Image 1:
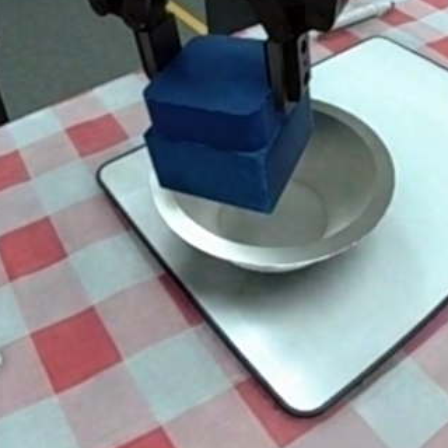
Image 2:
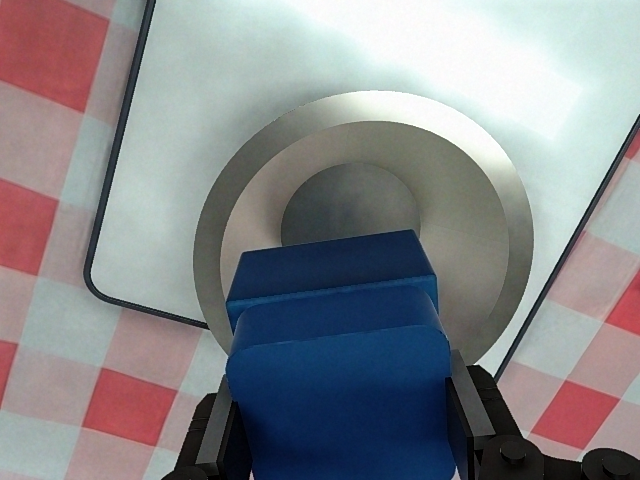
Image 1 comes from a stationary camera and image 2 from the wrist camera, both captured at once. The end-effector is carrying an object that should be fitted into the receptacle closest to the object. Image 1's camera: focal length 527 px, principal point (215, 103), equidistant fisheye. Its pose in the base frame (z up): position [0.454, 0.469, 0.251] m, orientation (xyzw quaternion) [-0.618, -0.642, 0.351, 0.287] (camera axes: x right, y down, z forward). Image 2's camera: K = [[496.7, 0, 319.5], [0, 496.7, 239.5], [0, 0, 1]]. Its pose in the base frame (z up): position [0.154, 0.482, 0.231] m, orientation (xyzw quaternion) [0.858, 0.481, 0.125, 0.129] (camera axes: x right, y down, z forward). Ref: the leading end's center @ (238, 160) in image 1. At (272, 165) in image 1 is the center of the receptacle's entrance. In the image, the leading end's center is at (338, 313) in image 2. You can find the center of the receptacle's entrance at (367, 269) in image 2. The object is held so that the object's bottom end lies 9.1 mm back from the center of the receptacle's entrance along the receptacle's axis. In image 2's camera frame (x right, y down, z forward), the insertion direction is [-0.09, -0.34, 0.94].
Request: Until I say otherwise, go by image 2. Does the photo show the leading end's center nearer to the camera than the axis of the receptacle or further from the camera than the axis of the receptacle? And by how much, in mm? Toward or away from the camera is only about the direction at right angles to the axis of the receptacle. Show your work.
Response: Image 2: leading end at (338, 313), receptacle at (367, 269)
Image 1: leading end at (238, 160), receptacle at (272, 165)
Let g be the gap along the axis, d the offset away from image 2's camera, and s the offset to the right in image 2
s ≈ -16.8 mm
In image 2 it looks 11.0 mm out along the axis: 0.43 g + 0.9 d + 0.09 s = 11.0
In image 1 it looks 2.5 mm out along the axis: 0.73 g - 0.67 d - 0.13 s = 2.5
Solving: g = 9.2 mm, d = 9.5 mm
So: further, 9.5 mm

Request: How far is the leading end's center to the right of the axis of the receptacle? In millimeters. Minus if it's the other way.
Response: -16.8

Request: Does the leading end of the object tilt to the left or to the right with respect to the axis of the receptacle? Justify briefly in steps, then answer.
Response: Leading end at (338, 313)
50 mm back along its center line: (345, 403)
If it were straight, that would be at (359, 395)
The difference has a component of 16.3 px to the left
At about 3.38 px/mm, that's 16.3 / 3.38 = 4.8 mm
Its back end leans asin(4.8 / 50) = 6° that way, so its leading end points to the right
So: right

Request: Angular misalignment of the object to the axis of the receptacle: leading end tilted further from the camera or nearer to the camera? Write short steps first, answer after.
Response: Leading end at (338, 313)
50 mm back along its center line: (345, 403)
If it were straight, that would be at (359, 395)
The difference has a component of 3.8 px further from the camera
At about 2.78 px/mm, that's 3.8 / 2.78 = 1.4 mm
Its back end leans asin(1.4 / 50) = 2° that way, so its leading end points nearer to the camera
So: nearer

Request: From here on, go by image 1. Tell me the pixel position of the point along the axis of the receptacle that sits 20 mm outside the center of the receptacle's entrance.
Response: (272, 137)

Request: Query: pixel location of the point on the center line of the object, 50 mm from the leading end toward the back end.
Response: (224, 83)

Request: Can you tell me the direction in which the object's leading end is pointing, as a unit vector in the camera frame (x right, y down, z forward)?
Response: [0.17, 0.80, 0.58]

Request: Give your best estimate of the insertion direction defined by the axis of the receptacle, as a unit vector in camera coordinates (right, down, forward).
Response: [0.07, 0.81, 0.59]

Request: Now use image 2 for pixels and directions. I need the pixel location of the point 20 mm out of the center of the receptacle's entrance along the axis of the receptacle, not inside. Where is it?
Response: (377, 291)

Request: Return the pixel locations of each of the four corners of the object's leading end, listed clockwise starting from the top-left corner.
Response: (240, 250), (414, 227), (425, 369), (272, 388)

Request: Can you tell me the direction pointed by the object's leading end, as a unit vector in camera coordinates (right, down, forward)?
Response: [-0.01, -0.40, 0.92]

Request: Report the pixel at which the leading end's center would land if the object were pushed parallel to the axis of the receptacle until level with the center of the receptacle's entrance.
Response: (335, 302)

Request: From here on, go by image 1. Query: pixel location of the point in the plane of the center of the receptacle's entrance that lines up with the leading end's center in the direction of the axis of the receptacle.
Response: (239, 172)
